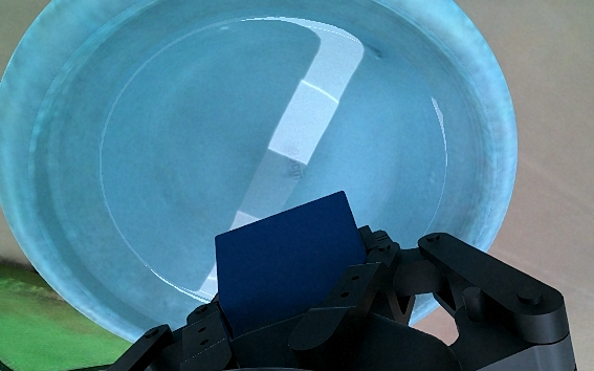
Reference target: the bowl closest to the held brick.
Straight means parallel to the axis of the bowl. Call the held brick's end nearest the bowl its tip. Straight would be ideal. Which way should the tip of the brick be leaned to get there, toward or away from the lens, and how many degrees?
Away from the lens, 23°

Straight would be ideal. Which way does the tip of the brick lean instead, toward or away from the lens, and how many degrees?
Toward the lens, 23°

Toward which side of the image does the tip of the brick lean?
Left

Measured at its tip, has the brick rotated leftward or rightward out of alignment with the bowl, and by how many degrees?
Leftward, 6°

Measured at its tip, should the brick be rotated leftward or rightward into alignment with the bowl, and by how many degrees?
Rightward, 6°

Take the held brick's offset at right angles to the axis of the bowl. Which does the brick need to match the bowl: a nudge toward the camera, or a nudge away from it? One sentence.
It needs a nudge away from the camera.

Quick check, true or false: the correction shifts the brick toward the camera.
False

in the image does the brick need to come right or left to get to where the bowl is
left

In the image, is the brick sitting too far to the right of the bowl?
Yes

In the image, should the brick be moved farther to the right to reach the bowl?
No
